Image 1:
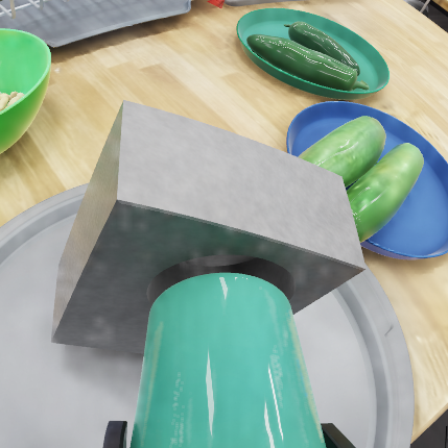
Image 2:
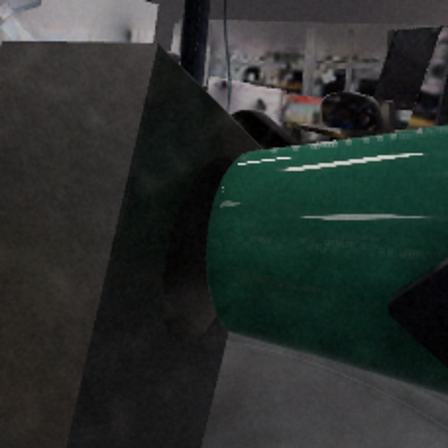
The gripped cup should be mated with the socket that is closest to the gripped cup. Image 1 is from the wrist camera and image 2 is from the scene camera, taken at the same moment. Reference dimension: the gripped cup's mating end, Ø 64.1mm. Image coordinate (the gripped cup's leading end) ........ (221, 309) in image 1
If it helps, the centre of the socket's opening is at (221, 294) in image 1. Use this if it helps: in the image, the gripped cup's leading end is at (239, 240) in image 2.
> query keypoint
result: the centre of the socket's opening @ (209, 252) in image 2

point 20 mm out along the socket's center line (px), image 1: (224, 336)
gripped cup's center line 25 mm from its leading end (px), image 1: (223, 364)
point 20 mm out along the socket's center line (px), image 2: (265, 265)
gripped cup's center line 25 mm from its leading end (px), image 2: (317, 248)
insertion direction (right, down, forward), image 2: [-0.85, -0.22, 0.48]
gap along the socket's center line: 11.0 mm
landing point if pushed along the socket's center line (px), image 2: (208, 234)
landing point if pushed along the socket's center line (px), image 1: (219, 286)
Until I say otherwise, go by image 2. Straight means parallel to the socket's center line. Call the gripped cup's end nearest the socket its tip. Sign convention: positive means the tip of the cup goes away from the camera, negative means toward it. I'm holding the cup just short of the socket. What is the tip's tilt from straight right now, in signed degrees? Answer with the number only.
4
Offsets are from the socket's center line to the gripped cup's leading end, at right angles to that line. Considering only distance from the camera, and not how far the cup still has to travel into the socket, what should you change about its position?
Move it farther from the camera
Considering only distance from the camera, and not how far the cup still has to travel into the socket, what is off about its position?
It is too close to the camera
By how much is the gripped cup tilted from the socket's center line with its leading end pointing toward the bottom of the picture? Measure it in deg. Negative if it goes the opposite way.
6
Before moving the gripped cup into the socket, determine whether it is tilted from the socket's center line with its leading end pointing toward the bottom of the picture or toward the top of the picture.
down
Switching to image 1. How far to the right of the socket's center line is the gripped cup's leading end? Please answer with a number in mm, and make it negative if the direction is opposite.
-0.6
